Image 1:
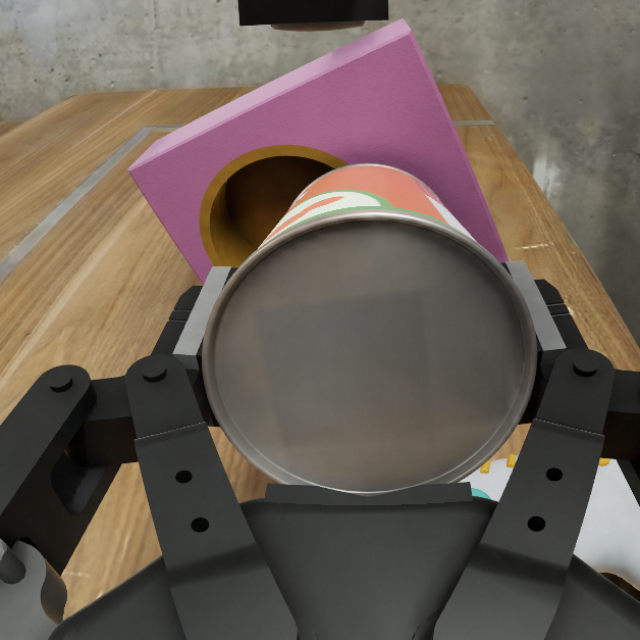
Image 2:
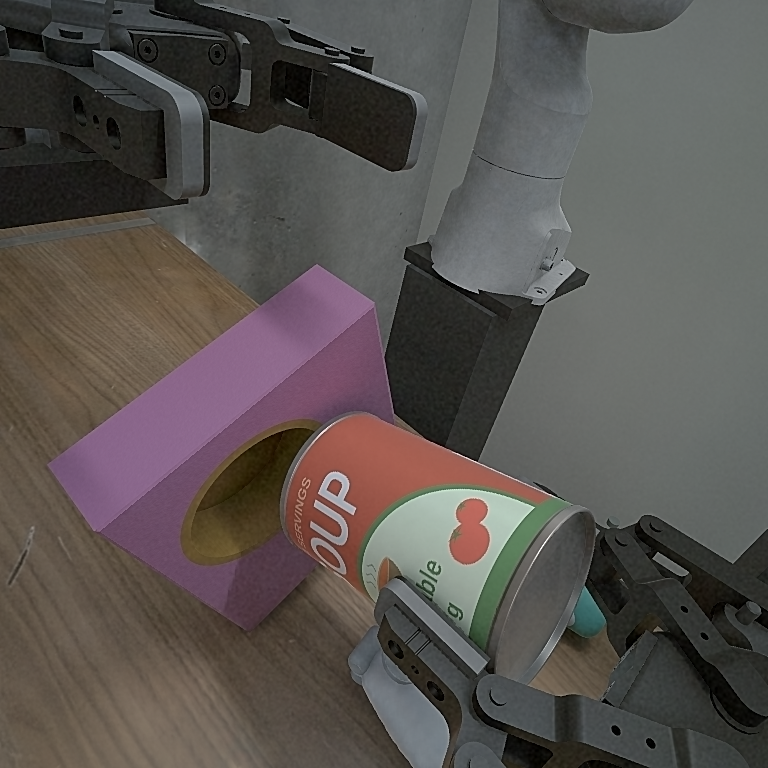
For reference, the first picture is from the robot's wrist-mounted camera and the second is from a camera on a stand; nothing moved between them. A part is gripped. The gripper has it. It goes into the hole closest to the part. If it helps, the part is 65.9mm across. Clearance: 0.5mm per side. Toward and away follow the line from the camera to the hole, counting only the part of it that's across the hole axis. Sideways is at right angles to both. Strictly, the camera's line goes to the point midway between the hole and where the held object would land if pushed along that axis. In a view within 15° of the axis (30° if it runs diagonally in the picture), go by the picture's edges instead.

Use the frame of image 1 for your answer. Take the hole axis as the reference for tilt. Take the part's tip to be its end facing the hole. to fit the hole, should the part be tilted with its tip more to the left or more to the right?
left

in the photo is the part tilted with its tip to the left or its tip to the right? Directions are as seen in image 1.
right

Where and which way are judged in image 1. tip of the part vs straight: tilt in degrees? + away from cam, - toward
+17°

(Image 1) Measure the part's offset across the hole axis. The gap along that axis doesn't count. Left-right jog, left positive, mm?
29.9 mm

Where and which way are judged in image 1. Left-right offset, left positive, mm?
-29.9 mm

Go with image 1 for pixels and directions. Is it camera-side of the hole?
Yes.

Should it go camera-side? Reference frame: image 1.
No.
